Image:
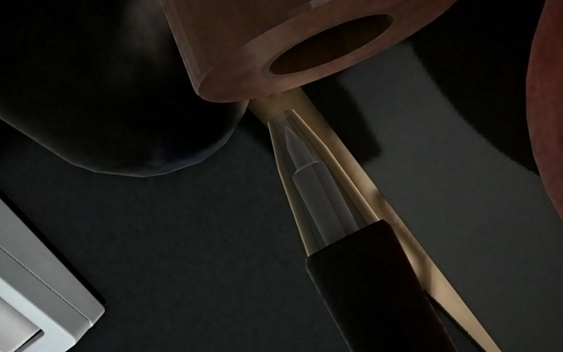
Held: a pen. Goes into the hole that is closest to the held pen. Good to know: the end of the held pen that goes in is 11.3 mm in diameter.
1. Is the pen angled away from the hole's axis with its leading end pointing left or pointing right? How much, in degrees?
left, 6 degrees

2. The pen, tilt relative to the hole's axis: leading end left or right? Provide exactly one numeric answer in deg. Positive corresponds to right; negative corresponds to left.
-6

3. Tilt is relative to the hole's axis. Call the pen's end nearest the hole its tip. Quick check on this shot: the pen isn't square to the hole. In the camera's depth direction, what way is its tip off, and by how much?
Away from the camera, 6°

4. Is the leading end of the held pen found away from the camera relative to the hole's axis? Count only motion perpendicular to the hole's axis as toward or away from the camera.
yes

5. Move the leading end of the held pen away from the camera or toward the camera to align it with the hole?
toward

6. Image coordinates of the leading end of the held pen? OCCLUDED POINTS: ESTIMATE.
(280, 116)

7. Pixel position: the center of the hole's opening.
(330, 46)

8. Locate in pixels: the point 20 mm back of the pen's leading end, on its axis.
(355, 262)

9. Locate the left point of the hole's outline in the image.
(269, 71)

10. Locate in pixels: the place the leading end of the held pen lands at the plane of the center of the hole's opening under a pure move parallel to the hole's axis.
(266, 80)
